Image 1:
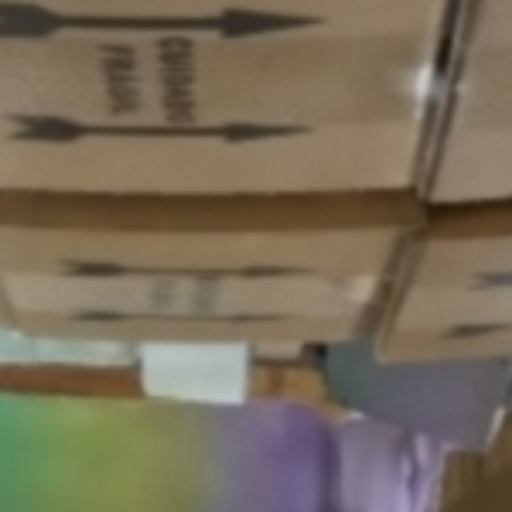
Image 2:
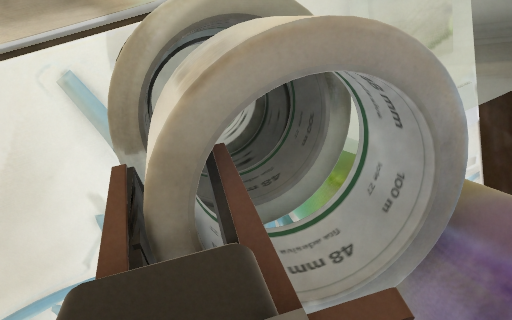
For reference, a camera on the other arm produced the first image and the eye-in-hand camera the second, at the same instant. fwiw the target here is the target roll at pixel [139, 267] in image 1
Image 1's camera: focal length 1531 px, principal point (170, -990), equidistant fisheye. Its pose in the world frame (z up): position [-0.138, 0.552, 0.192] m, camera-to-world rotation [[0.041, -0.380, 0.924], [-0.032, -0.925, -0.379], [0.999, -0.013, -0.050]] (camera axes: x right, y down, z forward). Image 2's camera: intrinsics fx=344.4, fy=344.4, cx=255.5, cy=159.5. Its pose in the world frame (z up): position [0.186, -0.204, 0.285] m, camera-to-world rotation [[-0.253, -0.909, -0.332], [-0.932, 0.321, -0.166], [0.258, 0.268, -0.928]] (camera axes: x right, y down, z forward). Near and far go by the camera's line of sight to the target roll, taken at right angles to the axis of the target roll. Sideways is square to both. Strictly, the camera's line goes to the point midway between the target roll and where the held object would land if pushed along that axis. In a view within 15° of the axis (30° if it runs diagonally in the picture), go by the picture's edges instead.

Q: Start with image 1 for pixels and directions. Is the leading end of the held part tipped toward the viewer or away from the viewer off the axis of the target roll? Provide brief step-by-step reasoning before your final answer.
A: If it were straight, the held part would be seen about 87° from end-on
It's seen about 84° from end-on
Its tail end leans 87 - 84 = 3° toward the viewer, so its leading end points away from the viewer
Answer: away
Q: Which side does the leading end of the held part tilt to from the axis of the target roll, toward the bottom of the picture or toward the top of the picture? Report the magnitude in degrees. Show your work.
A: Leading end at (160, 300)
10 mm back along its center line: (180, 302)
If it were straight, that would be at (180, 300)
The difference has a component of 1.6 px toward the bottom of the picture
At about 1.83 px/mm, that's 1.6 / 1.83 = 0.9 mm
Its tail end leans asin(0.9 / 10) = 5° that way, so its leading end points toward the top of the picture
Answer: up, 5°
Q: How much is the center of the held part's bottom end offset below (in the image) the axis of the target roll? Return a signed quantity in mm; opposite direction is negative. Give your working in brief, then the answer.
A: Leading end at (160, 300), target roll at (139, 267)
Gap along the axis ≈ 10.3 mm
Pushed straight on, it lands at (138, 299)
Its miss has a component of 31.9 px toward the bottom of the picture
Scale that way ≈ 1.83 px/mm
Offset = 31.9 / 1.83 = 17.4 mm
Answer: 17.4
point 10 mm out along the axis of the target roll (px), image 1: (160, 268)
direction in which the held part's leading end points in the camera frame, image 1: [-0.99, 0.00, 0.16]
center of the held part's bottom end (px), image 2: (276, 149)
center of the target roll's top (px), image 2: (241, 118)
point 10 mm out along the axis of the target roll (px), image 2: (246, 122)
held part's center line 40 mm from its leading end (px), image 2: (315, 192)
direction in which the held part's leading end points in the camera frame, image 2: [-0.25, -0.37, 0.89]
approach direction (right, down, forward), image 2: [-0.26, -0.27, 0.93]
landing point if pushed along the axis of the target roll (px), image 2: (269, 144)
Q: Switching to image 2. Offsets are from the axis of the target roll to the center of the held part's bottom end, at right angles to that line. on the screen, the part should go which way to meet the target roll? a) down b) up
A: b
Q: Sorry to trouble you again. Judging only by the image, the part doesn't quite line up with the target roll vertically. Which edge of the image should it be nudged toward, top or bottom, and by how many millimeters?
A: Top, 12.1 mm
